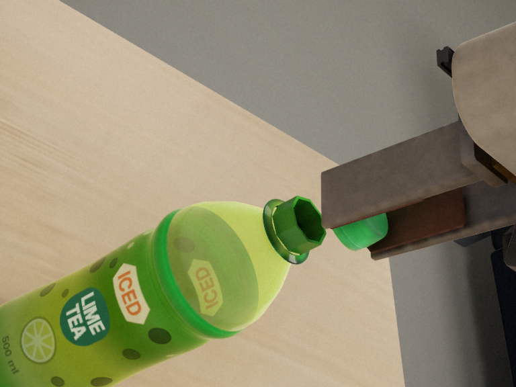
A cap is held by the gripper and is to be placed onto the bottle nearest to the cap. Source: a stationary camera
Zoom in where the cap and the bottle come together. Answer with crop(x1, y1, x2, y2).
crop(240, 180, 390, 330)
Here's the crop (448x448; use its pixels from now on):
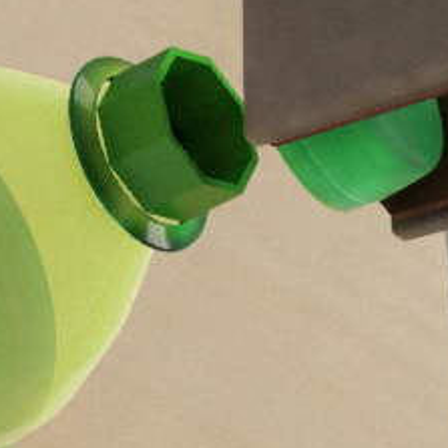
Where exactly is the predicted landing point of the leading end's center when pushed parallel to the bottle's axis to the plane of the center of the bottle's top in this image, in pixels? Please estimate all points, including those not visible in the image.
(214, 170)
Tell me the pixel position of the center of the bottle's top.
(207, 119)
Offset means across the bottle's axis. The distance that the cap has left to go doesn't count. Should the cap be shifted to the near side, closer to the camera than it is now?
No
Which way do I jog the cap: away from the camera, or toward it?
away
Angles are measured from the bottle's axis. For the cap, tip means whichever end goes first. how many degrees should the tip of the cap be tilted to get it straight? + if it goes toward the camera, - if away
-7°
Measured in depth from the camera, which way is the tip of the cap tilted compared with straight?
Toward the camera
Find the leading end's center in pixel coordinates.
(307, 124)
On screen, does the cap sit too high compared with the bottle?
No
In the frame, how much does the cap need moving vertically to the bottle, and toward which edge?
7 mm, toward the top edge
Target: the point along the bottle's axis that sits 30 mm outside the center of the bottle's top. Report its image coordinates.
(362, 41)
